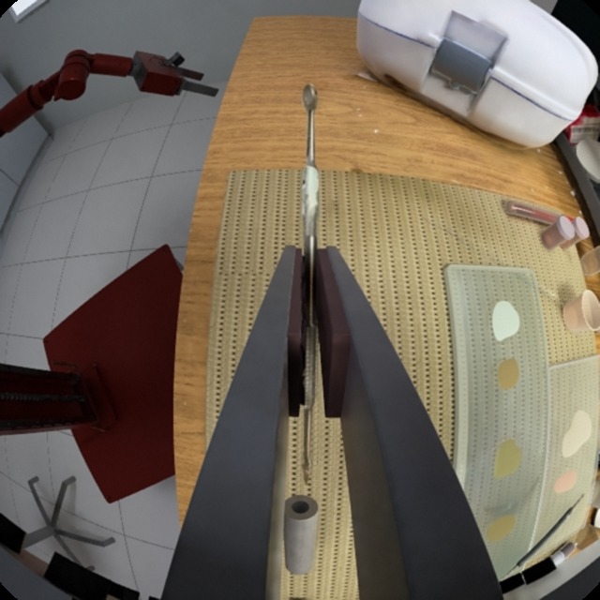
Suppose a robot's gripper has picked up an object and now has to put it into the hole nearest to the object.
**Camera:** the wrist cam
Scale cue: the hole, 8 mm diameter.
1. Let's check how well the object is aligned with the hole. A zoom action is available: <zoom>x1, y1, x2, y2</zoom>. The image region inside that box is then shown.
<zoom>230, 450, 370, 590</zoom>
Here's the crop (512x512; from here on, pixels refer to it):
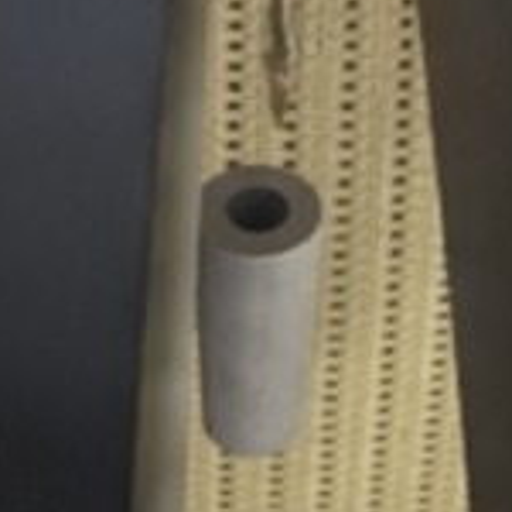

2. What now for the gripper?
Swing the object's tail end 9° toward the viewer, pivoting on its leading end. Move the object 2.2 mm to the left and 4.0 mm away from the viewer. Then slide it straight in.

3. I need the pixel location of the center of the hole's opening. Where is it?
[257, 209]

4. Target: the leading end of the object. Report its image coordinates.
[278, 129]

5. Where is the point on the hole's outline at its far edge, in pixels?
[258, 186]

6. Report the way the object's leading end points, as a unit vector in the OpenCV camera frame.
[-0.01, 1.00, 0.01]

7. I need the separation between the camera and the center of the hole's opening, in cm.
14.1 cm

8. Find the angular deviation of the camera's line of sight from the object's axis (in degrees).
52

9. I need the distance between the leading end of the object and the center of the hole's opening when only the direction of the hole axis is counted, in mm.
20.3

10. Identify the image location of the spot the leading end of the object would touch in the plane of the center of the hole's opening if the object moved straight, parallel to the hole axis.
[274, 233]
